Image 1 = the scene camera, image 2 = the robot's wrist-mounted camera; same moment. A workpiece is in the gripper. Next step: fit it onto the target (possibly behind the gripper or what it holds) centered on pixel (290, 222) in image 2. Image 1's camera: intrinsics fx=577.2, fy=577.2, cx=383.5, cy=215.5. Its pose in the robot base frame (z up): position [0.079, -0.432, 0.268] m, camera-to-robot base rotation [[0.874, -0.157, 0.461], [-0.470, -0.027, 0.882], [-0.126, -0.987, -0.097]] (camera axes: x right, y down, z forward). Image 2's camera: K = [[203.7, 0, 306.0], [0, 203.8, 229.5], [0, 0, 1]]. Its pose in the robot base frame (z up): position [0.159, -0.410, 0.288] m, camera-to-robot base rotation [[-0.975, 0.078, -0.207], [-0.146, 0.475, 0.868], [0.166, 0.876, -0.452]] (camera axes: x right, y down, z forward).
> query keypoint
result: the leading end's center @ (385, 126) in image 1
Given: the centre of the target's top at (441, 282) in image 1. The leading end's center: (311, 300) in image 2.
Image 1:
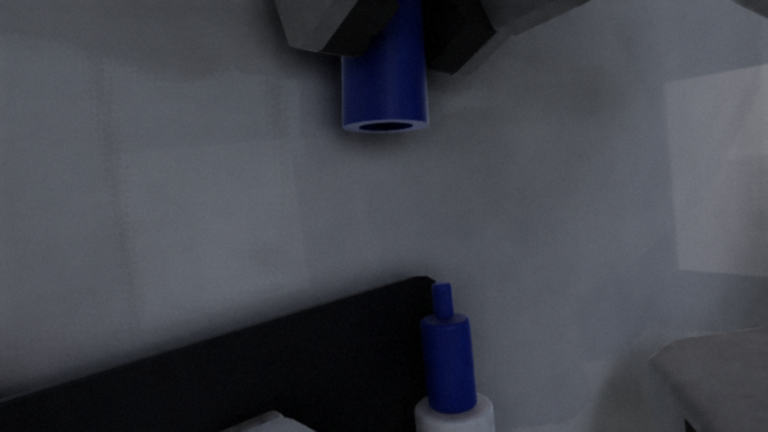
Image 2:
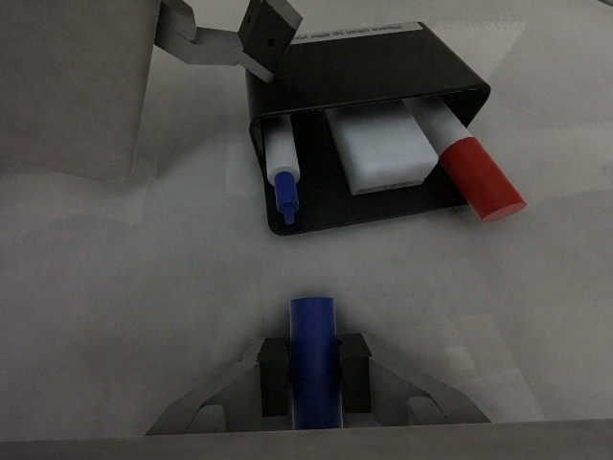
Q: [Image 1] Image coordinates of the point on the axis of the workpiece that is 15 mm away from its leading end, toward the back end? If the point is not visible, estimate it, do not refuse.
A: (383, 58)
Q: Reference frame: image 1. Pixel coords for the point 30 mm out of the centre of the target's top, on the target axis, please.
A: (424, 146)
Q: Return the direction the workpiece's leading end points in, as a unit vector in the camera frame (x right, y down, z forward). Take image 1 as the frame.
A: [0.04, 1.00, 0.00]
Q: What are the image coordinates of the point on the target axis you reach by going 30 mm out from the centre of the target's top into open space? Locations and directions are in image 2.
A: (299, 285)
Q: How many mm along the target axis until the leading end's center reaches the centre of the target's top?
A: 35.4 mm
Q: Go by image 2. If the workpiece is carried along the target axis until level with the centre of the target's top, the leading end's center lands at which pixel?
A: (299, 228)
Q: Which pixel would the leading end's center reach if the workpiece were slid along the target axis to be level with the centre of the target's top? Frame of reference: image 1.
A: (405, 283)
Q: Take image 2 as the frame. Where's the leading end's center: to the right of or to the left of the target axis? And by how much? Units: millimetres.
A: 4.0 mm right
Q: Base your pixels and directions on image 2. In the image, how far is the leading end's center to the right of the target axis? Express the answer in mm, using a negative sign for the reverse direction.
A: 4.0
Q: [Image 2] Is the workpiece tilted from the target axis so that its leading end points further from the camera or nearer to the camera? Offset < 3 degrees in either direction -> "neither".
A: neither
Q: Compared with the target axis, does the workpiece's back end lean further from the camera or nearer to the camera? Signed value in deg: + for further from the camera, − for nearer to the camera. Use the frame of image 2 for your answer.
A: 1.1
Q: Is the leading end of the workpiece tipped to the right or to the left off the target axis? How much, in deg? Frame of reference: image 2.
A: 7.3 degrees right
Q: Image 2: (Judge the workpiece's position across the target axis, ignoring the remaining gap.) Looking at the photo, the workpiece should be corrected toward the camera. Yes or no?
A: Yes
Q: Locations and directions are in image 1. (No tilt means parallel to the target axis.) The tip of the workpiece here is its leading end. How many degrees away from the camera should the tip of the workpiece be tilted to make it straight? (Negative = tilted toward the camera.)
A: 5.7°
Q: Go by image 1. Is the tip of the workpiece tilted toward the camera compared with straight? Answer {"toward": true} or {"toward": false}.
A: {"toward": true}
